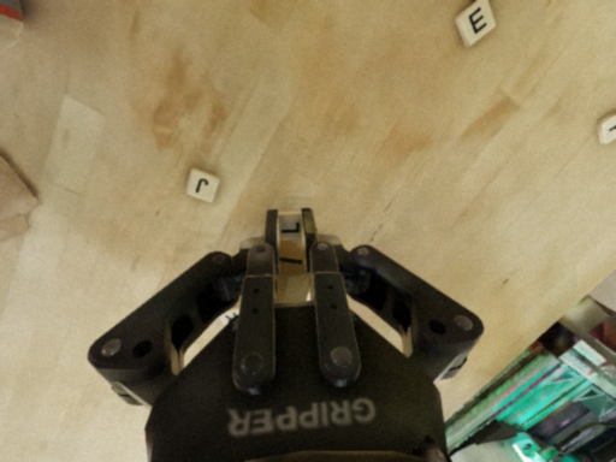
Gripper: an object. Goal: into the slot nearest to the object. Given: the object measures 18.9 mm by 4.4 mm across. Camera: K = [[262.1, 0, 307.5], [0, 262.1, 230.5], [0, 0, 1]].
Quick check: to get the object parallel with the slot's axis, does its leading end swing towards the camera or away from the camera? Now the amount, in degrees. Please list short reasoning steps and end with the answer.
Leading end at (291, 238)
10 mm back along its center line: (290, 225)
If it were straight, that would be at (294, 224)
The difference has a component of 0.8 px towards the camera
At about 0.55 px/mm, that's 0.8 / 0.55 = 1.5 mm
Its back end leans asin(1.5 / 10) = 9° that way, so its leading end points away from the camera
So: Towards, 9°
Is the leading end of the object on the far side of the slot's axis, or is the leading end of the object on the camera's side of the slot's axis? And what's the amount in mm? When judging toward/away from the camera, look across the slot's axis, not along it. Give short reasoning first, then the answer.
Leading end at (291, 238), slot at (287, 260)
Gap along the axis ≈ 12.9 mm
Pushed straight in, it lands at (287, 256)
Its miss has a component of 4.1 px away from the camera
Scale that way ≈ 0.71 px/mm
Offset = 4.1 / 0.71 = 5.8 mm
So: Far side, 5.8 mm
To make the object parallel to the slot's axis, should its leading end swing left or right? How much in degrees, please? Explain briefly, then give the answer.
Leading end at (291, 238)
10 mm back along its center line: (290, 225)
If it were straight, that would be at (294, 224)
The difference has a component of 3.3 px left
At about 1.56 px/mm, that's 3.3 / 1.56 = 2.1 mm
Its back end leans asin(2.1 / 10) = 12° that way, so its leading end points right
So: Left, 12°
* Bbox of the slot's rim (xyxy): [272, 255, 303, 264]
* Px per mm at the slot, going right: 1.5
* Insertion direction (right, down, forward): [-0.22, 0.91, 0.36]
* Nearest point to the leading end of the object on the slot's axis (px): (291, 242)
